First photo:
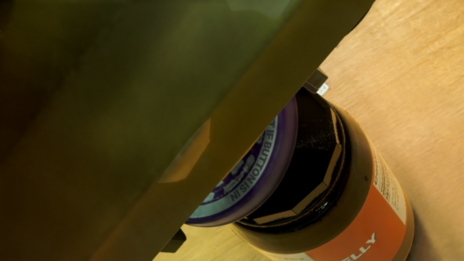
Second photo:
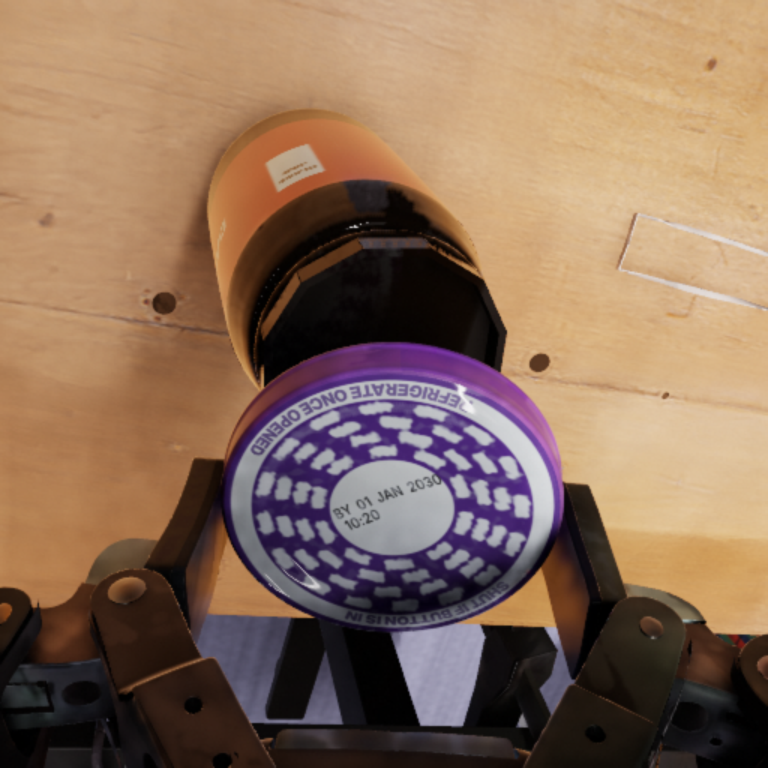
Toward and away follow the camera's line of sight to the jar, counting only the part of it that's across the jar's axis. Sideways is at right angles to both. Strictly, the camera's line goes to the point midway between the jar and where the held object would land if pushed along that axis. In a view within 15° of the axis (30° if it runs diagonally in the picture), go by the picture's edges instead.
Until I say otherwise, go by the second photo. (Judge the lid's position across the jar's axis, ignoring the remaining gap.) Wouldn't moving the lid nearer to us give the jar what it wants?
Yes

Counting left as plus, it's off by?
10.0 mm

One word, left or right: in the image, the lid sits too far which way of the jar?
left

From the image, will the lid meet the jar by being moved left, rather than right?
No

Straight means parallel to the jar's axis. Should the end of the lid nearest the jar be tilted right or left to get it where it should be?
left
